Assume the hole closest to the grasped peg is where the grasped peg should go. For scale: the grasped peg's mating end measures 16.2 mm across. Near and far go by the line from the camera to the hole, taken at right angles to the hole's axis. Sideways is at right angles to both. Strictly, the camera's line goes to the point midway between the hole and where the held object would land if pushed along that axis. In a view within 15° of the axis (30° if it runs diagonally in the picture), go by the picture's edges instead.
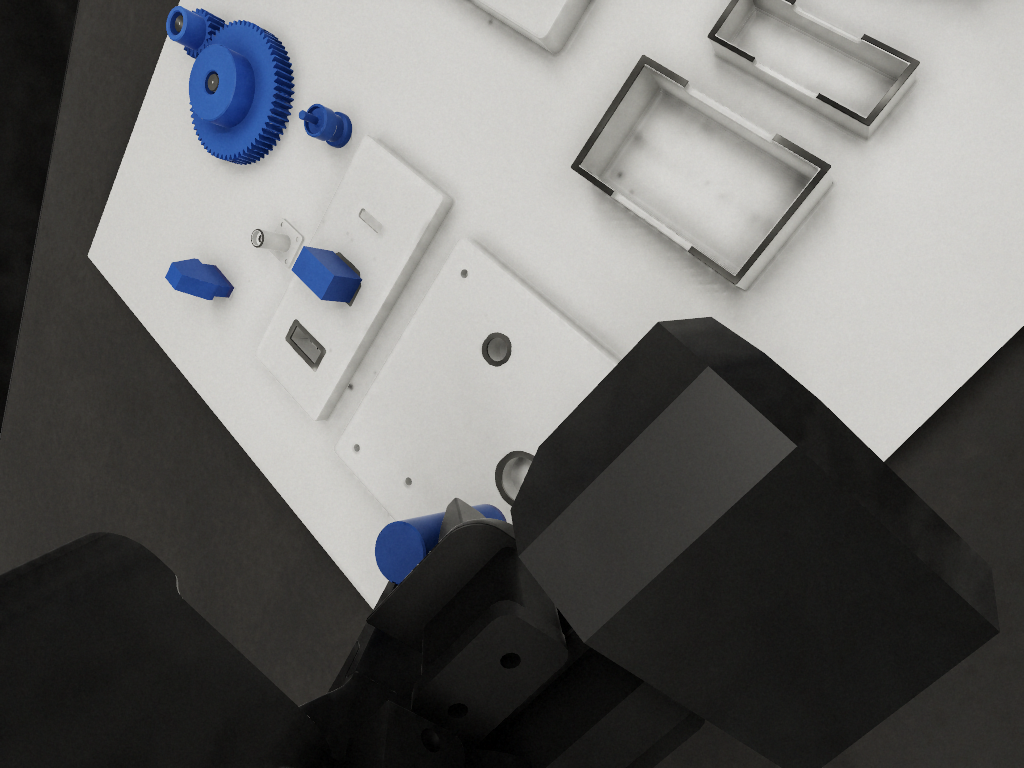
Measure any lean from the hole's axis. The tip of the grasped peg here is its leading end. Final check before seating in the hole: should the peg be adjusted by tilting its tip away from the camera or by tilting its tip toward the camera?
It should be adjusted by tilting its tip 7° toward the camera.
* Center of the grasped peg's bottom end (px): [486, 528]
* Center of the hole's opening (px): [521, 480]
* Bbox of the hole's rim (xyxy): [501, 457, 542, 503]
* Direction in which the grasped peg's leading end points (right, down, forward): [0.43, 0.08, 0.90]
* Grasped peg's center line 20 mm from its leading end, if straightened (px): [452, 545]
